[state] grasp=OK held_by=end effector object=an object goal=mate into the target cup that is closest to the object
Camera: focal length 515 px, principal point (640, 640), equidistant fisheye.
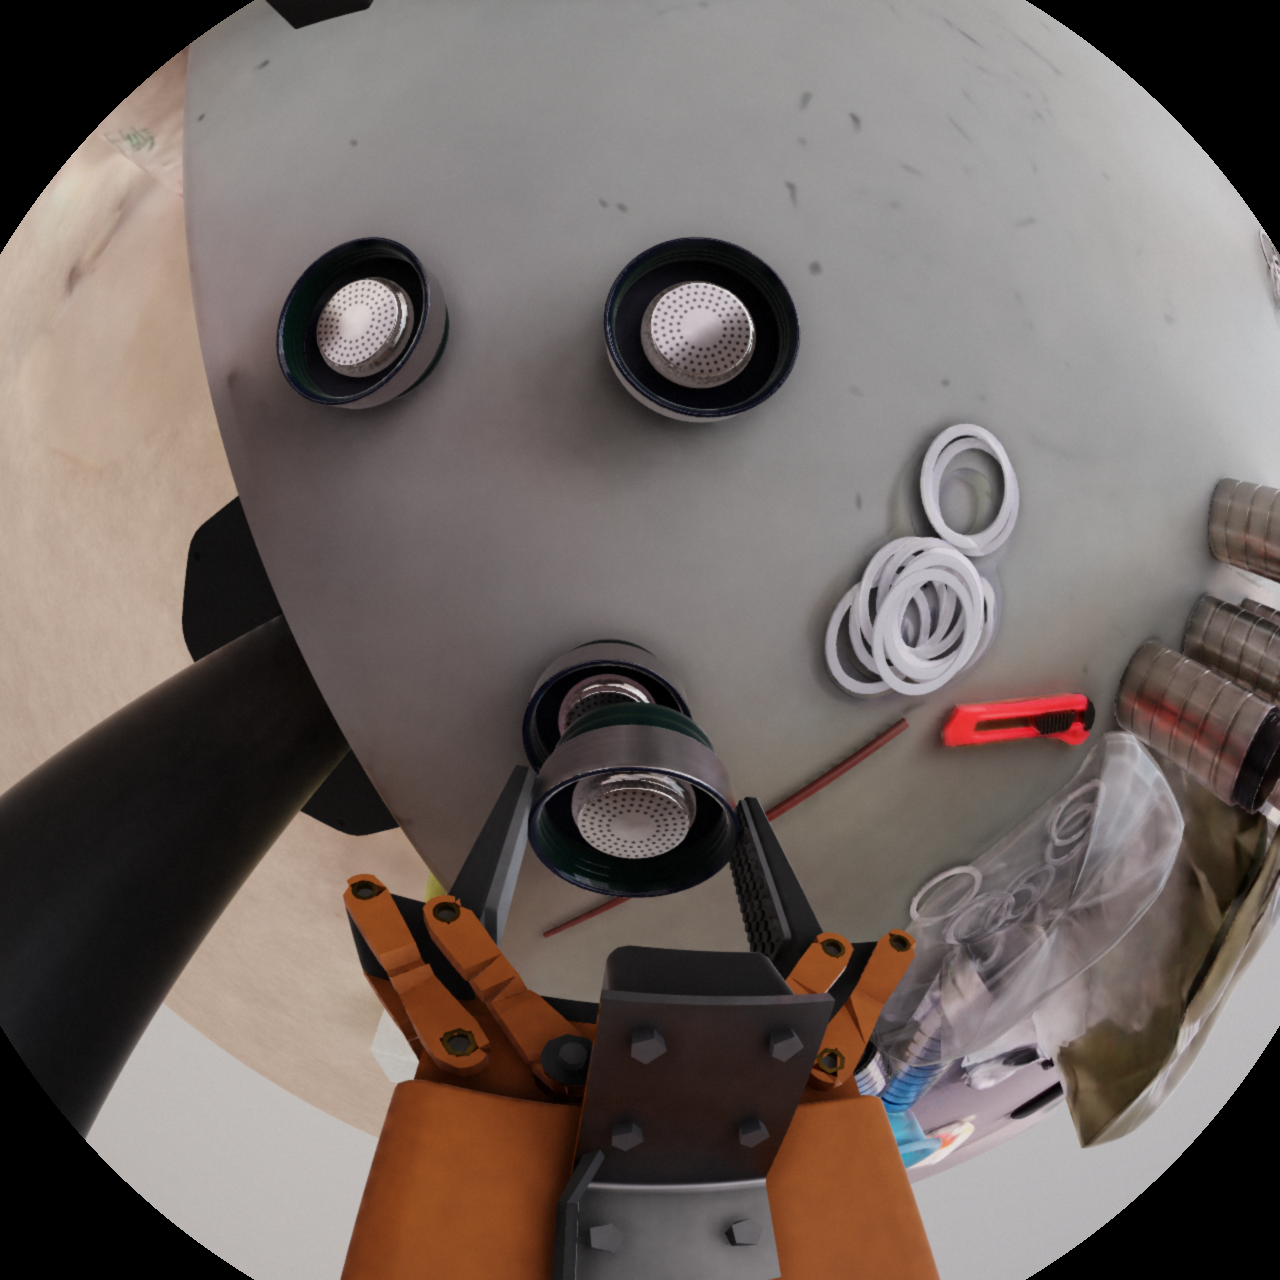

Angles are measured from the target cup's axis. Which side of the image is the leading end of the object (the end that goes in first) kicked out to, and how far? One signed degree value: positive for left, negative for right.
-2°

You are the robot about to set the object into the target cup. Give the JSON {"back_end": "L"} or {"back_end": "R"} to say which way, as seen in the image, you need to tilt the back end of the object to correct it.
{"back_end": "R"}

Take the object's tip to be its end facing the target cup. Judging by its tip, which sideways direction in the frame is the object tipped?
Right

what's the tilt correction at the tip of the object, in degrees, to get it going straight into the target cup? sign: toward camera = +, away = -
-11°

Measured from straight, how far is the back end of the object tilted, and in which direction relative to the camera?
11°, away from the camera

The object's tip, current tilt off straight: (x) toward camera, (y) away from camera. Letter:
x

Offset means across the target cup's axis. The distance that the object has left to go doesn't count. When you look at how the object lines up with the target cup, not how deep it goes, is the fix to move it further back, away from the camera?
No

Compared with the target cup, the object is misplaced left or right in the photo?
Right

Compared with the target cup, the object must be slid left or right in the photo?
Left

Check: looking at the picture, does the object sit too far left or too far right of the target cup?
Too far right
